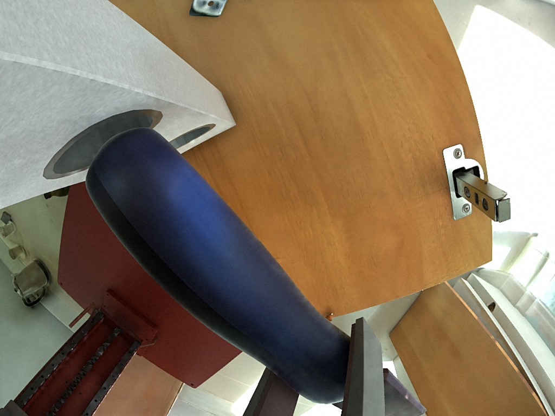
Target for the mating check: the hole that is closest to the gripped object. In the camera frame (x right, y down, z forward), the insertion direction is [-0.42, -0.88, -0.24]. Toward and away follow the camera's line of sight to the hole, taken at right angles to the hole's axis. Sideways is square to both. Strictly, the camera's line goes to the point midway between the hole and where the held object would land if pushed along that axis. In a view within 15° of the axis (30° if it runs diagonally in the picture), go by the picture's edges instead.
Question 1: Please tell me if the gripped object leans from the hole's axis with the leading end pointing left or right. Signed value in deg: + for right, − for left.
-13
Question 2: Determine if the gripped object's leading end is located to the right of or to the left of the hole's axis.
Right
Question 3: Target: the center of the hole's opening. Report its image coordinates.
(102, 145)
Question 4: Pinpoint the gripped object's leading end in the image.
(110, 146)
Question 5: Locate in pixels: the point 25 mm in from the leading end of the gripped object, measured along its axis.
(161, 209)
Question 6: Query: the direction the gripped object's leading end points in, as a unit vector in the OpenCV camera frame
[-0.61, -0.74, -0.28]
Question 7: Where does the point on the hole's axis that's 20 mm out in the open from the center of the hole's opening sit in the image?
(129, 204)
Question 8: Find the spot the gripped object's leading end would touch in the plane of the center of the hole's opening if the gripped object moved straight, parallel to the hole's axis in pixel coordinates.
(108, 141)
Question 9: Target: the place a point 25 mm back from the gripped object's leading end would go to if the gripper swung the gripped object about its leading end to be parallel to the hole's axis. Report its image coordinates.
(145, 220)
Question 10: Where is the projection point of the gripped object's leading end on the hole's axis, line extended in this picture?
(104, 150)
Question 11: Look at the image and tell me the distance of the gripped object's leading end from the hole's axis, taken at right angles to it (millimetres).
2.2
